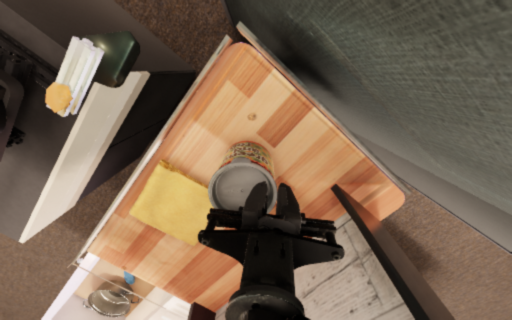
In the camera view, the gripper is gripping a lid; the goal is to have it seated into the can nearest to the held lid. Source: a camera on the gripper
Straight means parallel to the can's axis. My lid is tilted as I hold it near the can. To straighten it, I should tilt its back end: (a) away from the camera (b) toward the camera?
a
